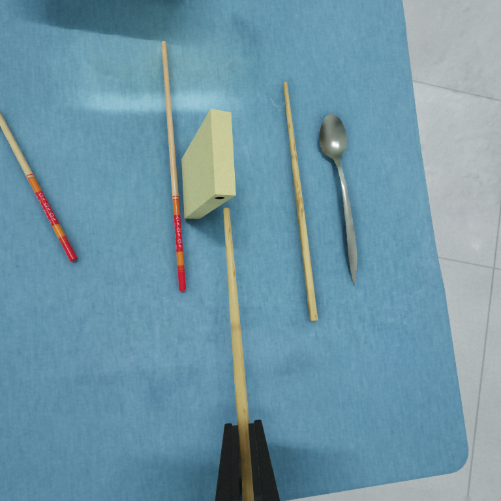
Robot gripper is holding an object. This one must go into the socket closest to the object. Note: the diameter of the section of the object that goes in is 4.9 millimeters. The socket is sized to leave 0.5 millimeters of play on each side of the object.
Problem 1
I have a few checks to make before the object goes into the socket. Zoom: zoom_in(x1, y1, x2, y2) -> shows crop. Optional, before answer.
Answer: zoom_in(180, 160, 280, 260)
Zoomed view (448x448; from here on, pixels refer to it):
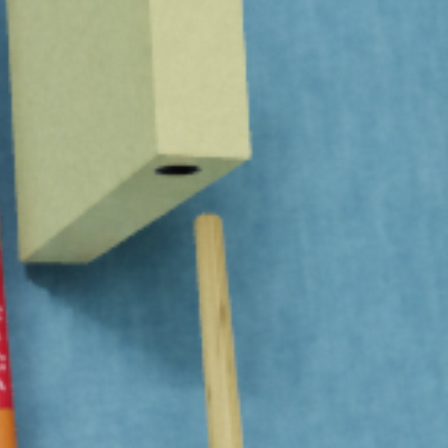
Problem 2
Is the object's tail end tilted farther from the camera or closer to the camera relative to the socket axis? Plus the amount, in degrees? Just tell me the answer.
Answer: 10 deg closer
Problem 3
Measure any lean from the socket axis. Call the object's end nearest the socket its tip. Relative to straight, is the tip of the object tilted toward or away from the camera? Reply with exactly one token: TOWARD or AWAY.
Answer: AWAY
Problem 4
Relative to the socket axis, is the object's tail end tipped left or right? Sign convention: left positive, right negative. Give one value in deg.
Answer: -1
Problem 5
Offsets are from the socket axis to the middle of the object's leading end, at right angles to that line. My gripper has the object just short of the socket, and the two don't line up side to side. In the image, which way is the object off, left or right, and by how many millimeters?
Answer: Right, 4.0 mm
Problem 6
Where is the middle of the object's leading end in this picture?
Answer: [207, 217]
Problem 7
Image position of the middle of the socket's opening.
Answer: [177, 170]
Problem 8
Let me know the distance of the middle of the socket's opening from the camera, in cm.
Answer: 19.2 cm
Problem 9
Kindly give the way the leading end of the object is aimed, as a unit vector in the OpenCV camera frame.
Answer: [-0.09, -0.97, 0.23]
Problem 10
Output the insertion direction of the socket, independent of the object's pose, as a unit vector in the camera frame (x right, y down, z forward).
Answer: [-0.06, -1.00, 0.05]
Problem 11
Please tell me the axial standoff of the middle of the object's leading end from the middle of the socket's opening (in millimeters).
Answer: 7.1
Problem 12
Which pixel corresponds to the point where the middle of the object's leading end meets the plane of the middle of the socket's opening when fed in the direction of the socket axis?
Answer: [205, 169]
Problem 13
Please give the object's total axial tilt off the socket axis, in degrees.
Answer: 11
